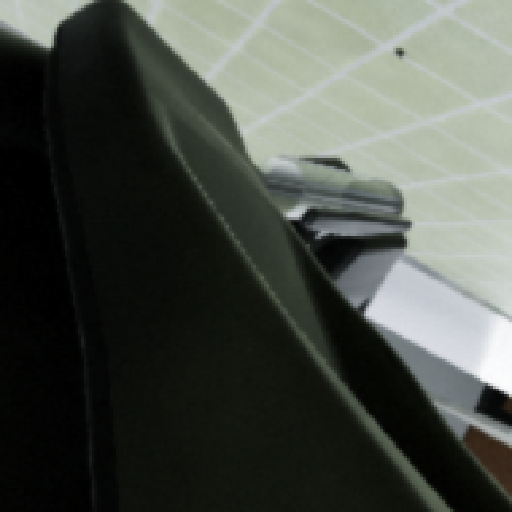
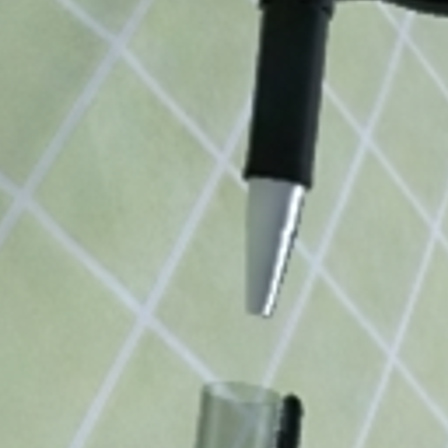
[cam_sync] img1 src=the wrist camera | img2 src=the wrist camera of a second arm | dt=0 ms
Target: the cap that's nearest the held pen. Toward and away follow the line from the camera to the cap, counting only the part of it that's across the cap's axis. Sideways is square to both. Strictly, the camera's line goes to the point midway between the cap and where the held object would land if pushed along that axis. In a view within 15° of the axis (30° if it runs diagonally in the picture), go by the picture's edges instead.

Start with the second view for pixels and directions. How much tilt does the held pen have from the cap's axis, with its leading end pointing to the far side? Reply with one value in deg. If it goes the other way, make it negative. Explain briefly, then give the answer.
If it were straight, the held pen would be seen about 81° from end-on
It's seen about 91° from end-on
Its tail end leans 91 - 81 = 10° to the far side, so its leading end points to the near side
Answer: -10
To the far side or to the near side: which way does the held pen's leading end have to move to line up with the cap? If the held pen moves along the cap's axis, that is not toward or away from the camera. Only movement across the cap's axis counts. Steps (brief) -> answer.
The second view: leading end at (258, 315), cap at (242, 392)
The first view: leading end at (258, 181), cap at (277, 186)
Let g be the gap along the axis, d the offset away from the second view's camera, and s the offset to the right in the second view
s ≈ 0.7 mm
In the second view it looks 9.0 mm out along the axis: 0.97 g + 0.24 d = 9.0
In the first view it looks 3.0 mm out along the axis: 0.49 g - 0.74 d - 0.45 s = 3.0
Solving: g = 8.9 mm, d = 1.4 mm
Answer: near side
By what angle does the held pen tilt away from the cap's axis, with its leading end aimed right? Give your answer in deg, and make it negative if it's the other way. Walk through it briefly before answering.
Leading end at (258, 315)
30 mm back along its center line: (290, 65)
If it were straight, that would be at (282, 55)
The difference has a component of 9.7 px right
At about 8.53 px/mm, that's 9.7 / 8.53 = 1.1 mm
Its tail end leans asin(1.1 / 30) = 2° that way, so its leading end points left
Answer: -2
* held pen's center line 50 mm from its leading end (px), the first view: (80, 117)
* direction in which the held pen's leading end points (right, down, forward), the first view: [0.35, 0.20, 0.92]
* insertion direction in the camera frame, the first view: [0.51, 0.16, 0.84]
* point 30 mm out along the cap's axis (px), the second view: (270, 132)
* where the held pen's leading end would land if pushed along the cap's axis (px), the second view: (248, 390)
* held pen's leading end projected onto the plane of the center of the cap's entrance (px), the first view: (287, 186)
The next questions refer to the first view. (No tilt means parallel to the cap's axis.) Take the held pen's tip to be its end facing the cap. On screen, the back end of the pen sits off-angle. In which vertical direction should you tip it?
Down
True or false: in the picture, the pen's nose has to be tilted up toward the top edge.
True
